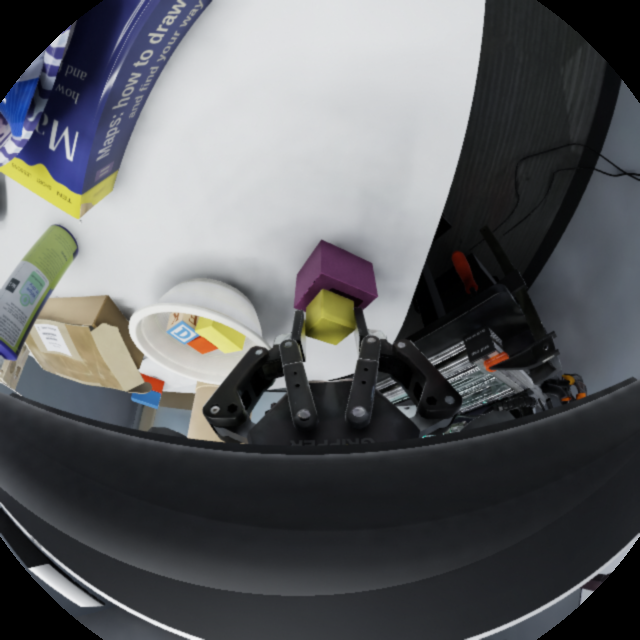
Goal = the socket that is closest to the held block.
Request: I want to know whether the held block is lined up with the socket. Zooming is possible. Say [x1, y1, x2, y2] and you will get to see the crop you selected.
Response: [270, 240, 380, 350]
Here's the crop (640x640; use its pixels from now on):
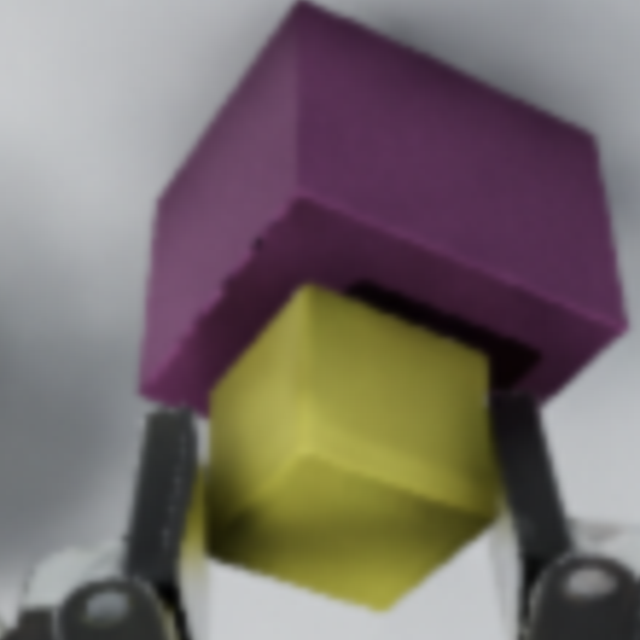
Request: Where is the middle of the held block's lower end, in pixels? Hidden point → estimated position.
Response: x=347, y=371
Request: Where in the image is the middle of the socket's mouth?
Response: x=398, y=376
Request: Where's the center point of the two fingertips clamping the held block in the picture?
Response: x=344, y=448
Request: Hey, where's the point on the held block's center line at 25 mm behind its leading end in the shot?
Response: x=346, y=523
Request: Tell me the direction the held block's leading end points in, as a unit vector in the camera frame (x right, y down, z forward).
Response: [0.02, -0.81, 0.58]
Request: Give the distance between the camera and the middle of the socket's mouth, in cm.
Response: 21.5 cm
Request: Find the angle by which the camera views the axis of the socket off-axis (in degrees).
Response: 51°
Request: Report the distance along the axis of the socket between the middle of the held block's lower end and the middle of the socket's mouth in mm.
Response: 1.4 mm
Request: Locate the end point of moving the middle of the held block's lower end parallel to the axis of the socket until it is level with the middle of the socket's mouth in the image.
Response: x=347, y=363
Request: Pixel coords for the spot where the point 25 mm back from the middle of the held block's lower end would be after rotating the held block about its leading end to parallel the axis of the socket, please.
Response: x=349, y=522
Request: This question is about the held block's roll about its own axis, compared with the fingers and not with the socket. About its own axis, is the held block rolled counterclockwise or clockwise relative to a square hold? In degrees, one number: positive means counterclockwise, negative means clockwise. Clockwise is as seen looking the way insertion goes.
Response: -34
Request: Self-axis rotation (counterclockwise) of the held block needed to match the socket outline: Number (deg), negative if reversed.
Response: 1
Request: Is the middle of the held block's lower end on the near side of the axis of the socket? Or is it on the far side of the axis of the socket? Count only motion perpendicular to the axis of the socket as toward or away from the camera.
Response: near side
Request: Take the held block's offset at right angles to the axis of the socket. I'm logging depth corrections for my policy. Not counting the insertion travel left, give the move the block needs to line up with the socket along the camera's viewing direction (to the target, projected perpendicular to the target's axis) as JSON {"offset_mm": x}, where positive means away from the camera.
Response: {"offset_mm": 3.2}
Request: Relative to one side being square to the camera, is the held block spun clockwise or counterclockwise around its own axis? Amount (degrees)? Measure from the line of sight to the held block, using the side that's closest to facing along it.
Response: clockwise, 31°
